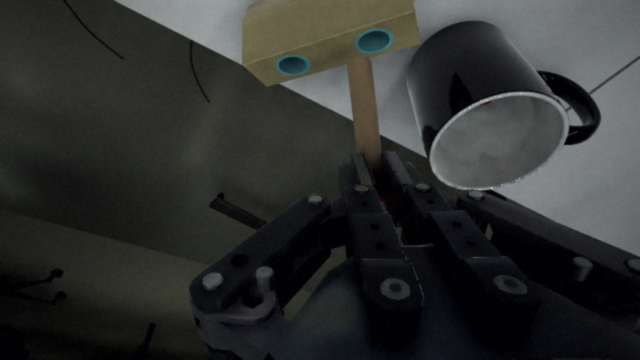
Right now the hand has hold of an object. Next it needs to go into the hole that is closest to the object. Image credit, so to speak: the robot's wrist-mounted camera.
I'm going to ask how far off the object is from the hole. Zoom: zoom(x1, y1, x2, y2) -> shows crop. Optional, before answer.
zoom(290, 0, 460, 170)
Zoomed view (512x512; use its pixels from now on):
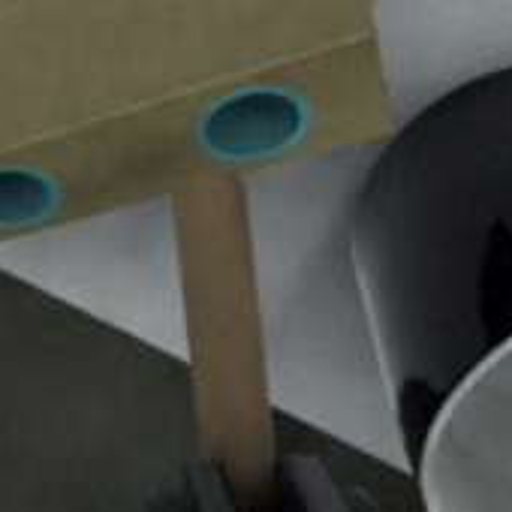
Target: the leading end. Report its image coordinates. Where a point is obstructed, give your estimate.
(209, 196)
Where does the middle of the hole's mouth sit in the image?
(252, 125)
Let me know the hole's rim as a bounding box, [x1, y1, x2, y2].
[205, 93, 299, 155]
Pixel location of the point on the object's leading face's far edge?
(212, 220)
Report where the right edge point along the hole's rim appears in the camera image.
(299, 117)
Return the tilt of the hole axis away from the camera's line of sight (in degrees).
54°
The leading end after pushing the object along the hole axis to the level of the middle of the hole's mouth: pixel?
(202, 127)
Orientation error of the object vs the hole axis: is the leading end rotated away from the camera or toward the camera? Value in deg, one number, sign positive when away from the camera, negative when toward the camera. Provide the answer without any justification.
7
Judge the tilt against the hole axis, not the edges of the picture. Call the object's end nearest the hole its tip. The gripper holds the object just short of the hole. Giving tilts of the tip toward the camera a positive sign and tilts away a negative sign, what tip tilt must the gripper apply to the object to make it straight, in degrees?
+7°
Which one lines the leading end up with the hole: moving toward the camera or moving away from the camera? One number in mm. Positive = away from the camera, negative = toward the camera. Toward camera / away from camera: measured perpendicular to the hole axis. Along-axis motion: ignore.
2.0
